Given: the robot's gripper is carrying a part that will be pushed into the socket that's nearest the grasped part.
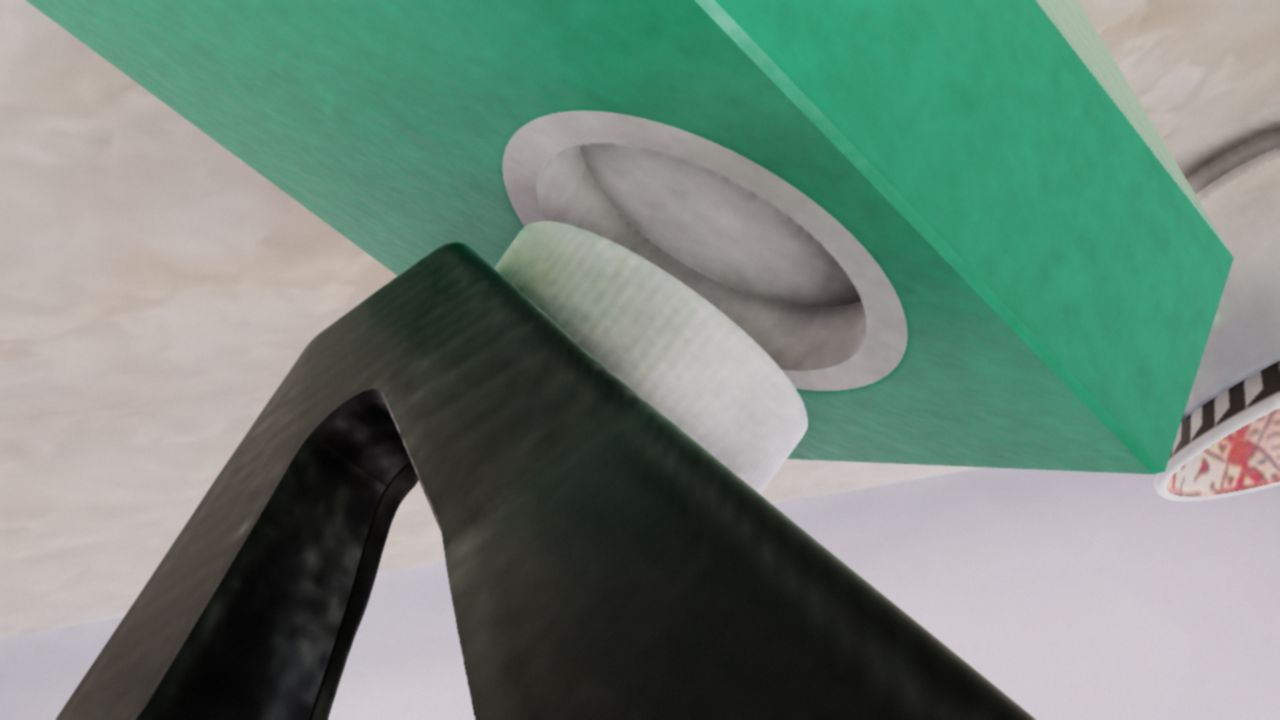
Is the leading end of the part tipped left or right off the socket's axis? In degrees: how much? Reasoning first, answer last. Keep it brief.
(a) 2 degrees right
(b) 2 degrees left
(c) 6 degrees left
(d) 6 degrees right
Leading end at (661,333)
10 mm back along its center line: (585,439)
If it were straight, that would be at (600,445)
The difference has a component of 15.6 px left
At about 13.62 px/mm, that's 15.6 / 13.62 = 1.1 mm
Its tail end leans asin(1.1 / 10) = 6° that way, so its leading end points right
=> d

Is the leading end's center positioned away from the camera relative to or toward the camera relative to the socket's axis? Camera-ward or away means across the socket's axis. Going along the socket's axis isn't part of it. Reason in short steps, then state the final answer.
Leading end at (661,333), socket at (694,268)
Gap along the axis ≈ 6.4 mm
Pushed straight in, it lands at (698,266)
Its miss has a component of 3.5 px toward the camera
Scale that way ≈ 5.62 px/mm
Offset = 3.5 / 5.62 = 0.6 mm
=> Toward

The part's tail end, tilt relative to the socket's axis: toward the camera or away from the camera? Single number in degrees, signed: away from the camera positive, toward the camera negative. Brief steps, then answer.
If it were straight, the part would be seen about 68° from end-on
It's seen about 74° from end-on
Its tail end leans 74 - 68 = 6° away from the camera, so its leading end points toward the camera
=> 6
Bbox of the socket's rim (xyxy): [536, 143, 865, 370]
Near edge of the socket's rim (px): (740,184)
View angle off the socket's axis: 64 degrees
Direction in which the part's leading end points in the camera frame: [0.57, -0.79, 0.23]
